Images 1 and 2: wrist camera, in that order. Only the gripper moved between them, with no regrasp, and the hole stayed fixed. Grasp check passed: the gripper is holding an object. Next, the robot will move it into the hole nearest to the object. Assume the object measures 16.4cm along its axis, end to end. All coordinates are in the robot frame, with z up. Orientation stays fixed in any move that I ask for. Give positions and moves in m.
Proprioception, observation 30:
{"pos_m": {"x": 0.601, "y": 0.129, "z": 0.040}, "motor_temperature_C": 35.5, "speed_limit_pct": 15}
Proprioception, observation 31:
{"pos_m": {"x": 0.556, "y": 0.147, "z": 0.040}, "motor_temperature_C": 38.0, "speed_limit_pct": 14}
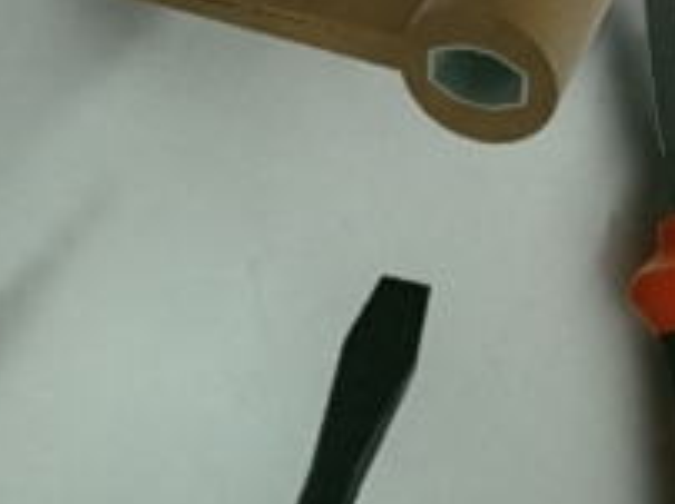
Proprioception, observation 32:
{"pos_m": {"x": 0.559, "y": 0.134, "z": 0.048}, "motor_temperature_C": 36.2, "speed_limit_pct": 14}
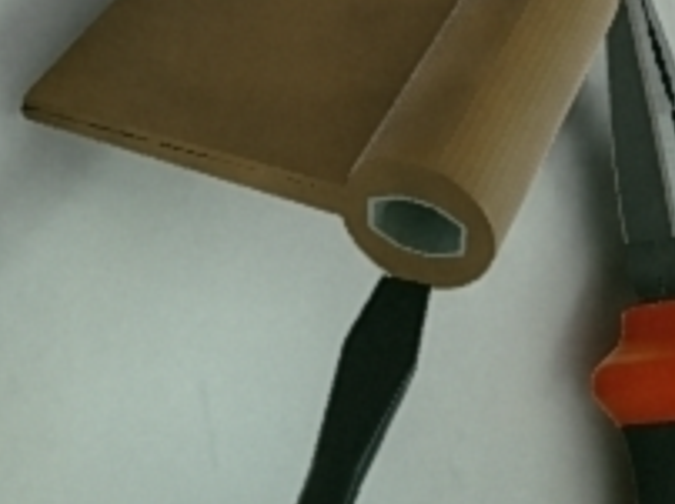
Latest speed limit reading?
14%

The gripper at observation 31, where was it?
{"x": 0.556, "y": 0.147, "z": 0.040}
